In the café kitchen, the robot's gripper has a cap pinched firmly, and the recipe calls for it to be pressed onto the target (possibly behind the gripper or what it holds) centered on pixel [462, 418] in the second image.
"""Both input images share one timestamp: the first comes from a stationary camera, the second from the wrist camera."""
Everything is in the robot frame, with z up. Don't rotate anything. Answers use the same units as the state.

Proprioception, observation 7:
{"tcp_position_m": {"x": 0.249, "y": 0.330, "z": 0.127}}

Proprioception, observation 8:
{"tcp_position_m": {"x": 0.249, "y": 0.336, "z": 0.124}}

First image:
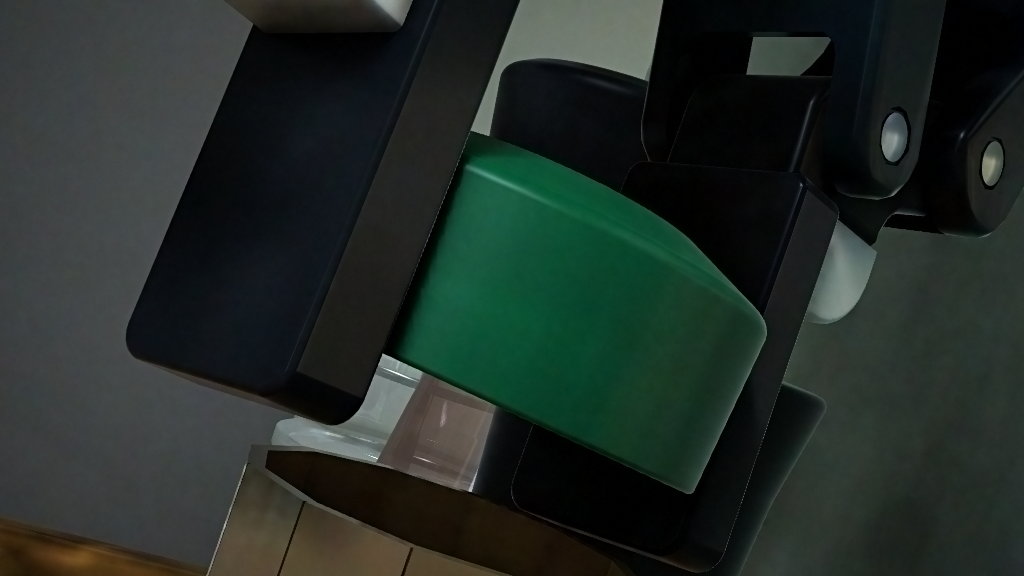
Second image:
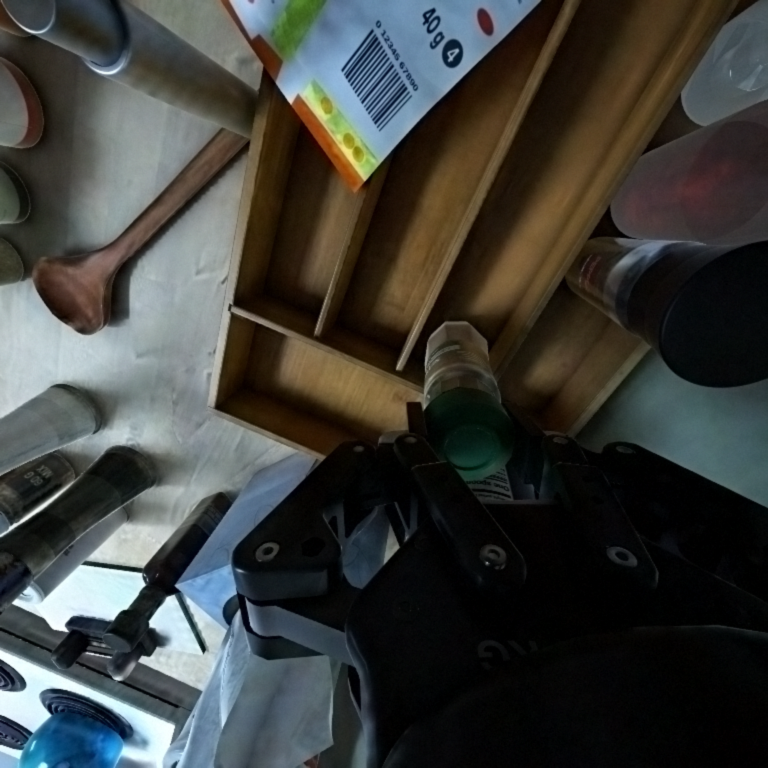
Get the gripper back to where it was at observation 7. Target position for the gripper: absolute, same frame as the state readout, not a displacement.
{"x": 0.249, "y": 0.330, "z": 0.127}
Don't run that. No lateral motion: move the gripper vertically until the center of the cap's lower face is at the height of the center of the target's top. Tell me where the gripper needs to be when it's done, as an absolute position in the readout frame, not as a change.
{"x": 0.249, "y": 0.336, "z": 0.114}
